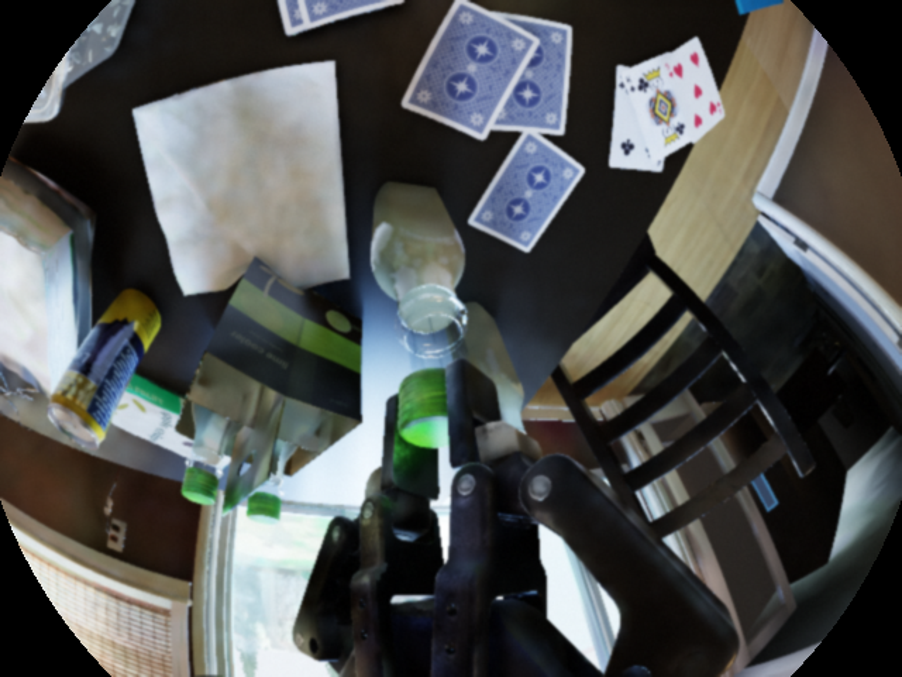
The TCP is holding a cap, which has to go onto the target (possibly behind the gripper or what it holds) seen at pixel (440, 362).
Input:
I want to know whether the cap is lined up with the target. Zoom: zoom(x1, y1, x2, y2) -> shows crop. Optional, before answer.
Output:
zoom(350, 320, 500, 470)
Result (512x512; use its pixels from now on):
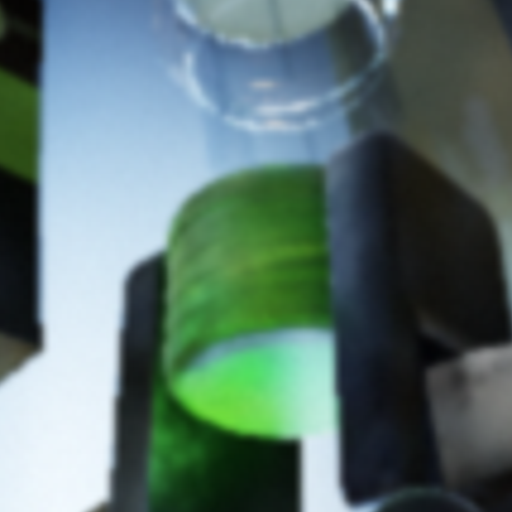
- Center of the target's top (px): (307,146)
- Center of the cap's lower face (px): (290,237)
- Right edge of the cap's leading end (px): (412,224)
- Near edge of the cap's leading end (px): (272,161)
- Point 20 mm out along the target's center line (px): (342,307)
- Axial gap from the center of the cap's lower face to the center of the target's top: 3.5 mm
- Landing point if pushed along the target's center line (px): (285,211)
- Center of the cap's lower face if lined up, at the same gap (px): (312,172)

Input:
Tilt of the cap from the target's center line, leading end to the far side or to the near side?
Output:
Near side

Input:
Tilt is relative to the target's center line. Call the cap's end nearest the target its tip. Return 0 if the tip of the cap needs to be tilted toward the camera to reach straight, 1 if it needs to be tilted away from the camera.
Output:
1

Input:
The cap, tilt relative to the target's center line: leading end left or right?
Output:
Right

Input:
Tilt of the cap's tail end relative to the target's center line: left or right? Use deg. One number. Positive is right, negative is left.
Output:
-7

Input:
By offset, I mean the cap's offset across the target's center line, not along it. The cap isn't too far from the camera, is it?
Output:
Yes, it is.
